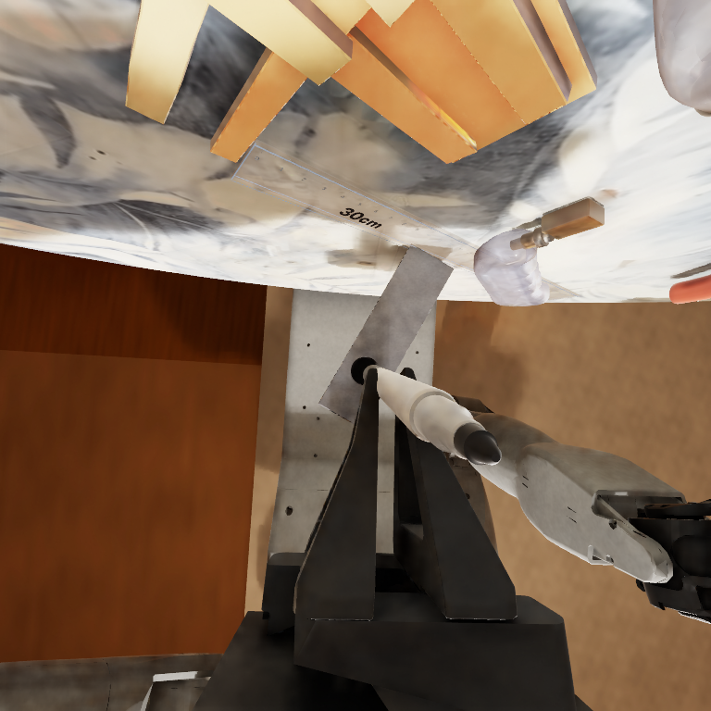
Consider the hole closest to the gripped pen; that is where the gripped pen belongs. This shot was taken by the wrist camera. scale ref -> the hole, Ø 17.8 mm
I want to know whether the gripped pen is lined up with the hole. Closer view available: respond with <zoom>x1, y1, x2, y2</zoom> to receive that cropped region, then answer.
<zoom>310, 320, 410, 420</zoom>
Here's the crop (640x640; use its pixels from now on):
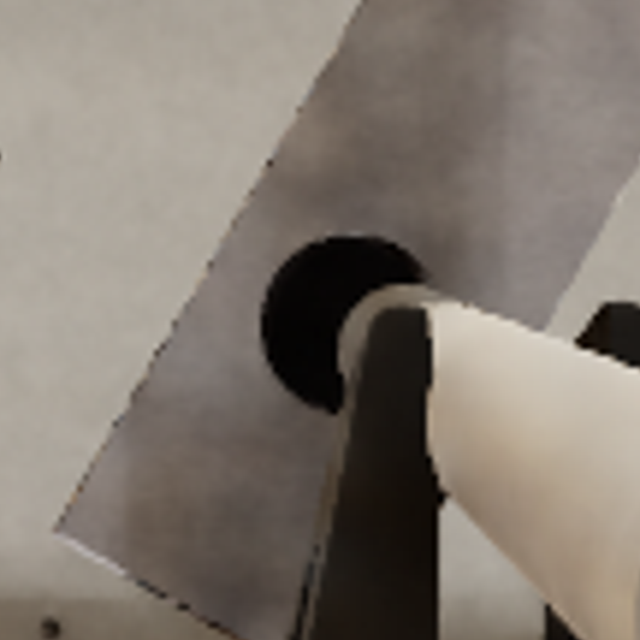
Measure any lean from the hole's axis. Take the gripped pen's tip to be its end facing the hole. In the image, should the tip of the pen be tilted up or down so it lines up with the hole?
down
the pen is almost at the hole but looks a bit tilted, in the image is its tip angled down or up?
its tip is angled up.
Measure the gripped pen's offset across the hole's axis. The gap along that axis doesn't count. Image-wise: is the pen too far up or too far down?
Too far down
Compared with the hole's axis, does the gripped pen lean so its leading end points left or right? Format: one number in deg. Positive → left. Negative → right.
+1
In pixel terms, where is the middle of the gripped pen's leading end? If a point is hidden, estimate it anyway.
(401, 349)
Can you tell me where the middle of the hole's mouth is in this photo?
(352, 324)
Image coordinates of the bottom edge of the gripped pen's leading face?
(401, 414)
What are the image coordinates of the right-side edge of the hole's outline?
(443, 324)
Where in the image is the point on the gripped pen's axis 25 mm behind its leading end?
(436, 373)
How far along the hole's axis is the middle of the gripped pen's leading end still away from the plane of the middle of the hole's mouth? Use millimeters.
Hard to tell from nearly end-on: roughly 8 to 28 mm. A side view would settle it.
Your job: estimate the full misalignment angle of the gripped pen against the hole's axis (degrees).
3
